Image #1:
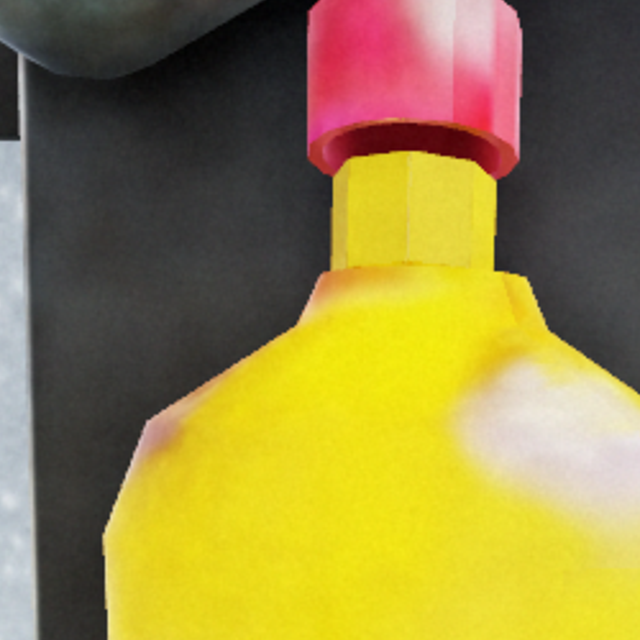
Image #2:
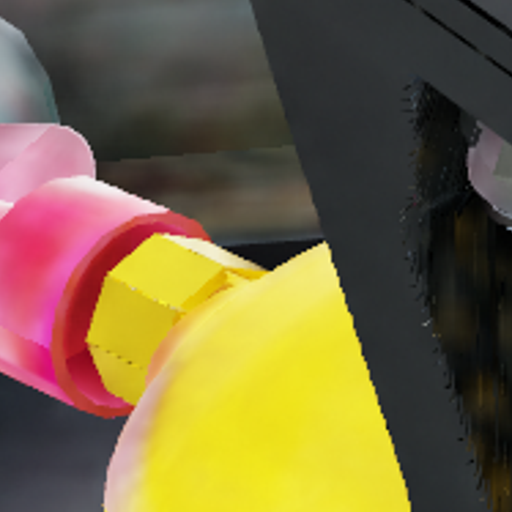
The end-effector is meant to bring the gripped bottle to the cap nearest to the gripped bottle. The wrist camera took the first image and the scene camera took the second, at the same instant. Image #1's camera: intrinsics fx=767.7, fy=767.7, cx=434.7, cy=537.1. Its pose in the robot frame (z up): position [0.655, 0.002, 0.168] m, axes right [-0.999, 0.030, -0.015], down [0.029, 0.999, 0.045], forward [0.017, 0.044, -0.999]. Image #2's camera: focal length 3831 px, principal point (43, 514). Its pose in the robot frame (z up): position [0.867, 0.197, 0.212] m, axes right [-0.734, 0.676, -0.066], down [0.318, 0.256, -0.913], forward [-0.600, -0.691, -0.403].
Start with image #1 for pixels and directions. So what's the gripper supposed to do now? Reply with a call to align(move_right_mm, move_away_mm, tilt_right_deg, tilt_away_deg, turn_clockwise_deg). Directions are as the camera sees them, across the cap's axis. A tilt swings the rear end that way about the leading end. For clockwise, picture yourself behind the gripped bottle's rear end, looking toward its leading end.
align(-0.3, 0.6, -1, 0, 0)
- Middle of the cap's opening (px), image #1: (412, 158)
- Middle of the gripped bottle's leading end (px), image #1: (414, 180)
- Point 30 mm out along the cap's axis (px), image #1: (401, 476)
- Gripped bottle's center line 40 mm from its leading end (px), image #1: (404, 597)
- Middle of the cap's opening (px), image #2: (136, 314)
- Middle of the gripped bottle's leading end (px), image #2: (155, 315)
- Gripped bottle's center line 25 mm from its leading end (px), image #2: (355, 413)
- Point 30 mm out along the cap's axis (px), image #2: (374, 431)
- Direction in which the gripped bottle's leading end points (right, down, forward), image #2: [-0.63, -0.35, 0.69]
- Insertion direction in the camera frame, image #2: [-0.63, -0.35, 0.70]
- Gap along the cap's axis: 2.2 mm
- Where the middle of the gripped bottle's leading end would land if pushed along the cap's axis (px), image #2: (138, 307)
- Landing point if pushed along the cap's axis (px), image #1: (415, 155)
